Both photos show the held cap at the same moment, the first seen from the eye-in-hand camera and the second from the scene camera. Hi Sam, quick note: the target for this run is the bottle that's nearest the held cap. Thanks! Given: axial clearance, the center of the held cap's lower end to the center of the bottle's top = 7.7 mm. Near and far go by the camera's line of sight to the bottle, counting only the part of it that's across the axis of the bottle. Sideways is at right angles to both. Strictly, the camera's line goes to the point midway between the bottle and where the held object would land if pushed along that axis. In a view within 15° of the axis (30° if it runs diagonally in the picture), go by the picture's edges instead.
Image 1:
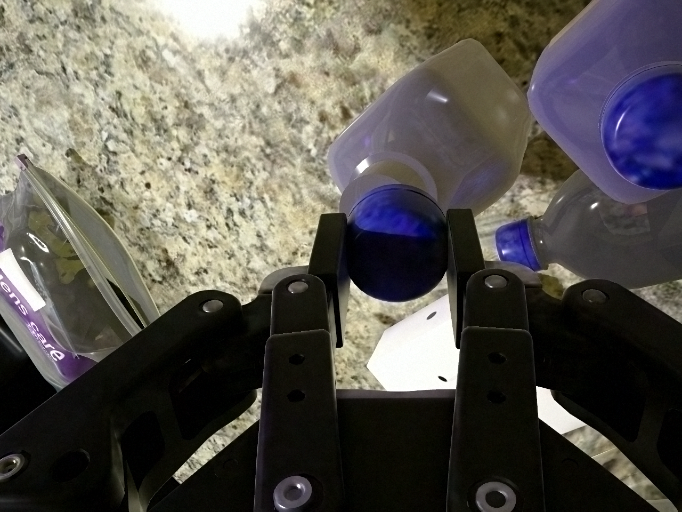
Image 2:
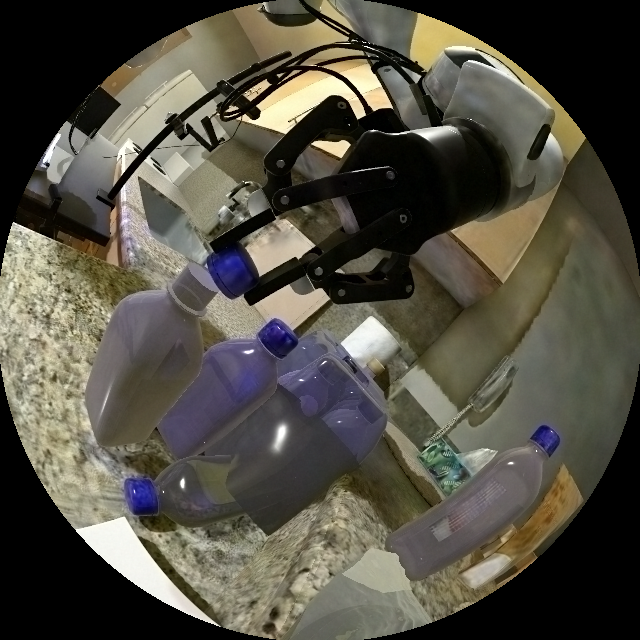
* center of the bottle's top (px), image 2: x=204, y=276
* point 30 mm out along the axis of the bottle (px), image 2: x=238, y=239
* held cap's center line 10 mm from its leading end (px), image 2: x=235, y=268
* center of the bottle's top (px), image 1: x=377, y=213
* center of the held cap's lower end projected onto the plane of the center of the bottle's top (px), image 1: x=402, y=220
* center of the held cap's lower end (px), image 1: x=396, y=230
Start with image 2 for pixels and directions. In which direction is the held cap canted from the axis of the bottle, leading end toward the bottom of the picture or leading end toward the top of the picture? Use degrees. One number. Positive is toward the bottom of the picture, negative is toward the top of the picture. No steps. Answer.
-14
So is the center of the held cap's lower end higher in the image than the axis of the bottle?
no
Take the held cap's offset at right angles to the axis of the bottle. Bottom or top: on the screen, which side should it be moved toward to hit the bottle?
top
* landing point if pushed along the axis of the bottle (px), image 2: x=213, y=286
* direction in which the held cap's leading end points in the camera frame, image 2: [-0.88, 0.46, 0.03]
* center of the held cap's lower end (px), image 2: x=221, y=277
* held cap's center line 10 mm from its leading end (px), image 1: x=396, y=246
